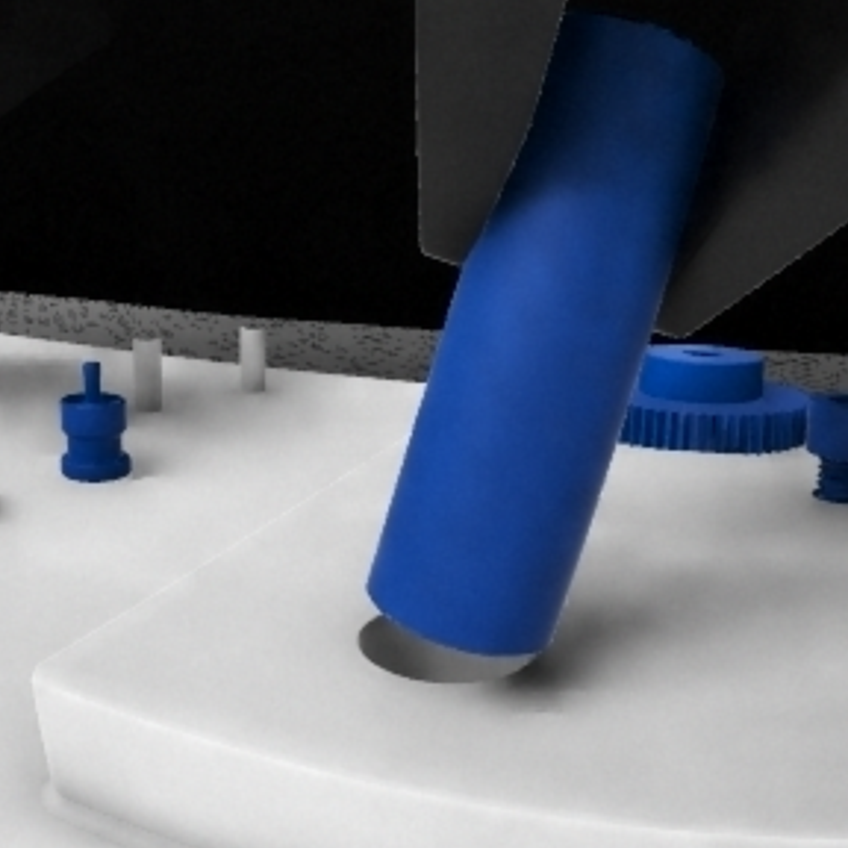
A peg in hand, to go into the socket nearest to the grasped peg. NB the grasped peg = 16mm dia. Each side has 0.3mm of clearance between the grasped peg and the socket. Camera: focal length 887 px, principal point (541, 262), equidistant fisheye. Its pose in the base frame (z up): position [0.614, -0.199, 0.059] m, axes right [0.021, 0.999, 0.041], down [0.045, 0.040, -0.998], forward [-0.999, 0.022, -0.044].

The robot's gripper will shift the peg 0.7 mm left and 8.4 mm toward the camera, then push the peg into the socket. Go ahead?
No. That move goes the wrong way. Swing the peg's top 15 degrees left and 5 degrees toward the camera, pivoting on its leading end. Shift the peg 0.7 mm left and 8.4 mm away from the camera. Then push it straight in.
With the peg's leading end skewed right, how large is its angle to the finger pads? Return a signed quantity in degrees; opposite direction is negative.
0
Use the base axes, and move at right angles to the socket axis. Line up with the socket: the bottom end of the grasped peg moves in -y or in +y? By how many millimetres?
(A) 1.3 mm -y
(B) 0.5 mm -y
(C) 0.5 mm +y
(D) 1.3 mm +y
A
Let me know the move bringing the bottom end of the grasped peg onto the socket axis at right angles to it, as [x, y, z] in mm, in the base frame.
[-8.3, -1.3, 0.0]
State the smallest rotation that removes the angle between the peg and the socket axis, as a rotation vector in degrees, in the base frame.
[15, 6, 0]
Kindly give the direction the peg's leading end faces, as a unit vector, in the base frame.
[0.11, -0.26, -0.96]
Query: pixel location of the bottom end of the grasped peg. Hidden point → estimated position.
(457, 616)
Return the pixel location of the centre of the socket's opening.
(449, 638)
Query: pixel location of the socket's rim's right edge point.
(539, 639)
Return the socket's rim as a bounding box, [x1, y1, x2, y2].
[358, 602, 538, 682]
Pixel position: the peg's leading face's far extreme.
(455, 586)
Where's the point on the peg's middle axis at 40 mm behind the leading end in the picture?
(602, 153)
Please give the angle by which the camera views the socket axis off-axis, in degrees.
63 degrees
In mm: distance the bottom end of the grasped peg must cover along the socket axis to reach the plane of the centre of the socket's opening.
6.4 mm
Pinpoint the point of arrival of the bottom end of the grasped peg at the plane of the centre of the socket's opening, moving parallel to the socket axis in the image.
(457, 682)
